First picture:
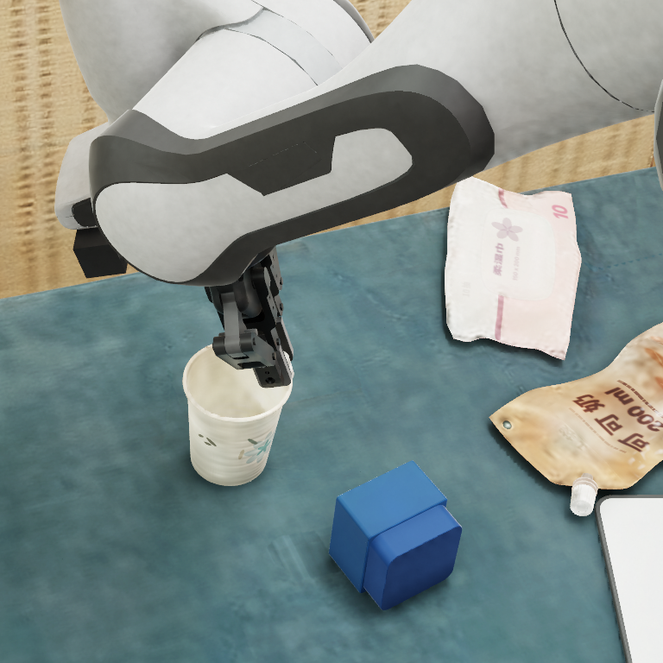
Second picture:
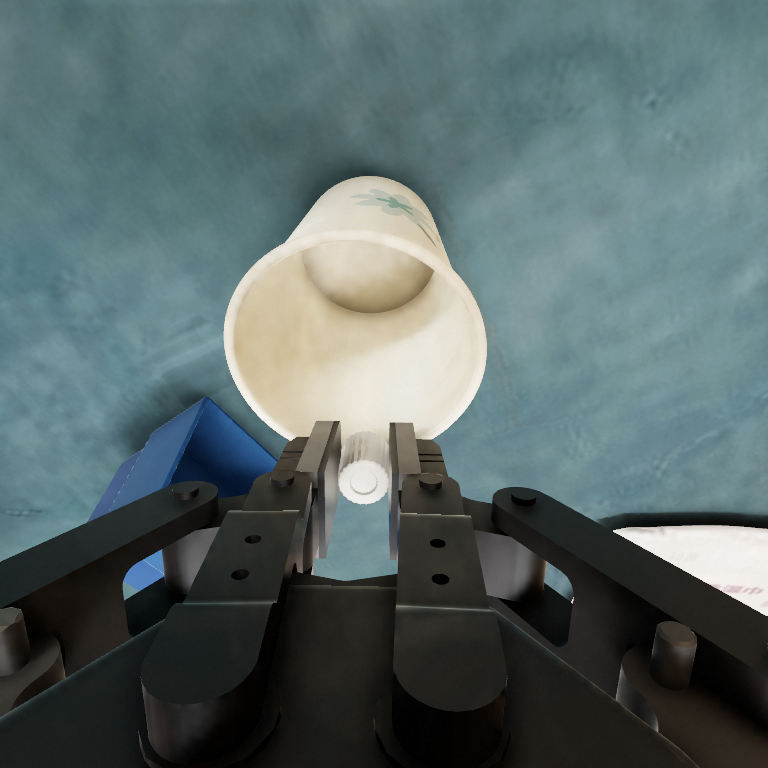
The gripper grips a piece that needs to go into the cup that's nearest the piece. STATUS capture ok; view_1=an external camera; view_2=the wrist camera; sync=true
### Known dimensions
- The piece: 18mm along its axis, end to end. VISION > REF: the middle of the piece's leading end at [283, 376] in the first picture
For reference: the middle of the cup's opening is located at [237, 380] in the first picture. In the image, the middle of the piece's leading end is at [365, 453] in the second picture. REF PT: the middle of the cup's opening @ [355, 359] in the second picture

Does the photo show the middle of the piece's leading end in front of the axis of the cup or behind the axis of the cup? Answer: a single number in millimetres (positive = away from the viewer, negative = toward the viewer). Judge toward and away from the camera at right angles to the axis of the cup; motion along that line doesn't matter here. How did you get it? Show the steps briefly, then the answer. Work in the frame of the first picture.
The first picture: leading end at [283, 376], cup at [237, 380]
The second picture: leading end at [365, 453], cup at [355, 359]
Let g be the gap along the axis, d the offset away from the first picture's camera, and s the offset to the right in the first picture
s ≈ 30.1 mm
In the first picture it looks 4.8 mm out along the axis: 0.66 g + 0.75 d - 0.01 s = 4.8
In the second picture it looks 5.9 mm across the axis (right is positive): 0.99 d + 0.11 s = 5.9
Solving: g = 4.8 mm, d = 2.6 mm
Answer: 2.6
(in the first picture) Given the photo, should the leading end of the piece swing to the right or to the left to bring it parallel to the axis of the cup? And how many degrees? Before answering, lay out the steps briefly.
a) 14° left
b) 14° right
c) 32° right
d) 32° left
Leading end at [283, 376]
10 mm back along its center line: [280, 365]
If it were straight, that would be at [284, 366]
The difference has a component of 3.6 px to the left
At about 1.5 px/mm, that's 3.6 / 1.5 = 2.4 mm
Its rear end leans asin(2.4 / 10) = 14° that way, so its leading end points to the right
Answer: a
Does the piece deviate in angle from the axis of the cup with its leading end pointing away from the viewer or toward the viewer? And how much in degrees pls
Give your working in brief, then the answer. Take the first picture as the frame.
Leading end at [283, 376]
10 mm back along its center line: [280, 365]
If it were straight, that would be at [284, 366]
The difference has a component of 0.1 px away from the viewer
At about 1.11 px/mm, that's 0.1 / 1.11 = 0.1 mm
Its rear end leans asin(0.1 / 10) = 1° that way, so its leading end points toward the viewer
Answer: toward, 1°
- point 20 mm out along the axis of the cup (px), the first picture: [239, 360]
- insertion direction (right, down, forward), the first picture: [-0.08, 0.68, 0.73]
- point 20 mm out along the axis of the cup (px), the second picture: [351, 400]
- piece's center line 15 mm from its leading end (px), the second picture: [363, 477]
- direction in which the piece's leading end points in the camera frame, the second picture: [0.00, -0.34, 0.94]
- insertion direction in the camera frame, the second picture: [0.01, -0.56, 0.83]
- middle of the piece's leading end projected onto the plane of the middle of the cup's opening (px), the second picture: [366, 442]
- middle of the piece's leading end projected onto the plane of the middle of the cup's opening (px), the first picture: [282, 380]
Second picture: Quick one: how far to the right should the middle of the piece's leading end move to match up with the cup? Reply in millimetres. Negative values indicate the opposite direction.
-5.0
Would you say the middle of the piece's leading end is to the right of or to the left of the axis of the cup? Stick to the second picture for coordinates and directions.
right
